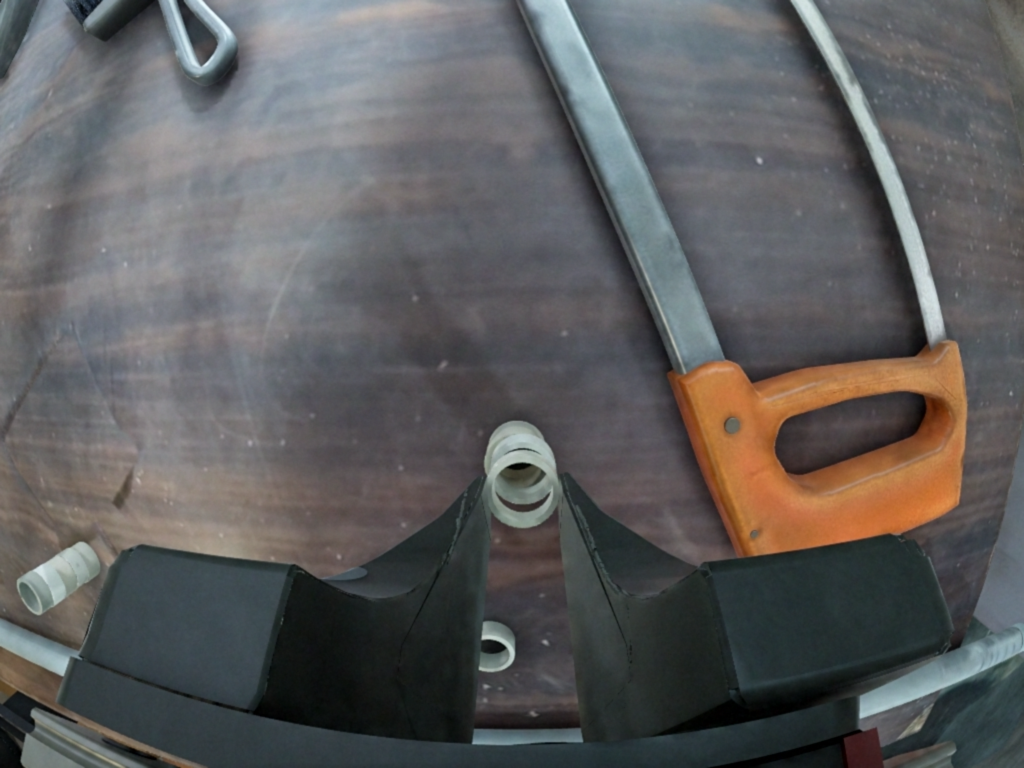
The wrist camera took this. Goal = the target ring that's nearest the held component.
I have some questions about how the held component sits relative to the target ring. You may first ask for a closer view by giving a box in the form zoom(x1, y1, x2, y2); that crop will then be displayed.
zoom(450, 420, 590, 560)
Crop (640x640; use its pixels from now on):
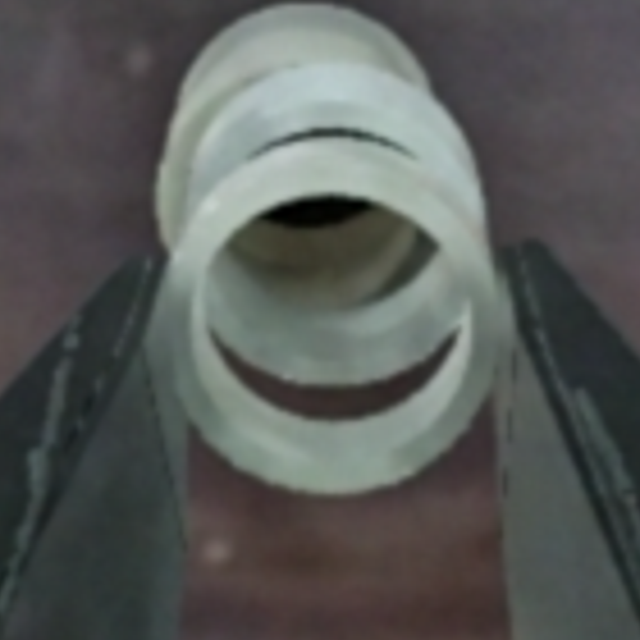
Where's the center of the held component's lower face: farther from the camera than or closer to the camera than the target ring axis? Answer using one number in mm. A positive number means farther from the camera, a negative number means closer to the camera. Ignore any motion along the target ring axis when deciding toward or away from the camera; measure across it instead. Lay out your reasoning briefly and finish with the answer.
Leading end at [334, 296], target ring at [333, 246]
Gap along the axis ≈ 8.3 mm
Pushed straight on, it lands at [334, 253]
Its miss has a component of 7.0 px farther from the camera
Scale that way ≈ 13.62 px/mm
Offset = 7.0 / 13.62 = 0.5 mm
Answer: +0.5
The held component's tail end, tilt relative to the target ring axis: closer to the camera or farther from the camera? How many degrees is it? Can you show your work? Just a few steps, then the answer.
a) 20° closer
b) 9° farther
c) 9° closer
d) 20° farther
Leading end at [334, 296]
10 mm back along its center line: [330, 331]
If it were straight, that would be at [334, 355]
The difference has a component of 23.5 px closer to the camera
At about 15.02 px/mm, that's 23.5 / 15.02 = 1.6 mm
Its tail end leans asin(1.6 / 10) = 9° that way, so its leading end points farther from the camera
Answer: c
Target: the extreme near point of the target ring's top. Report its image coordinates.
[333, 97]
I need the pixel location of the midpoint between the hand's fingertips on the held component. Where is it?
[327, 229]
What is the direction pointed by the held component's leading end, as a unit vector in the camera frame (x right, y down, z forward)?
[0.04, -0.02, 1.00]
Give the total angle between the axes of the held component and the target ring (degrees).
9°
